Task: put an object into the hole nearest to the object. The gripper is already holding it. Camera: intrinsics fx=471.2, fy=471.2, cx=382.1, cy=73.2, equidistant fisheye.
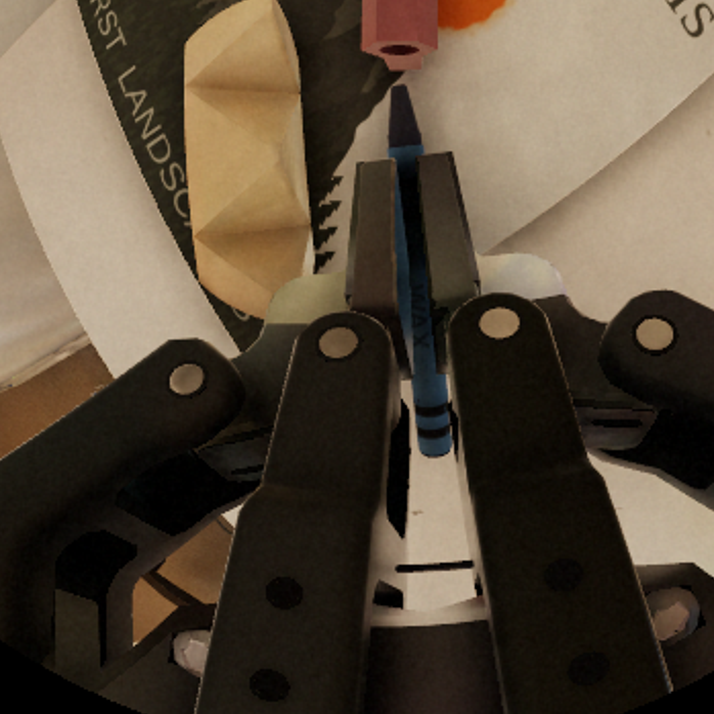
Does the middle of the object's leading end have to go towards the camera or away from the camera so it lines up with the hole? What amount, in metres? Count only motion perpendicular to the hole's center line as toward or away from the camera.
away, 0.0017 m
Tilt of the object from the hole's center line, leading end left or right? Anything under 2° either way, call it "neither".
left
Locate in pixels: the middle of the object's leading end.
(398, 85)
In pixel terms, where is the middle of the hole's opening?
(399, 50)
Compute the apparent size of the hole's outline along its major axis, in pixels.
40 px
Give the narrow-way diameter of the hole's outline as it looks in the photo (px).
10 px
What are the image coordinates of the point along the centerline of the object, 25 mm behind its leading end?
(411, 203)
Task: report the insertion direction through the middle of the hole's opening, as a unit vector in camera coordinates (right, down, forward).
[0.01, -0.98, 0.20]
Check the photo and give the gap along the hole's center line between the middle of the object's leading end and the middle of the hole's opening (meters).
0.0081 m
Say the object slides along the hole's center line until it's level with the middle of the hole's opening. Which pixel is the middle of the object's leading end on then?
(398, 48)
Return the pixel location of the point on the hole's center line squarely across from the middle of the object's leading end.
(399, 86)
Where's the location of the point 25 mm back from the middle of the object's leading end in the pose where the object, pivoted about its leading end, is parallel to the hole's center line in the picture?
(398, 204)
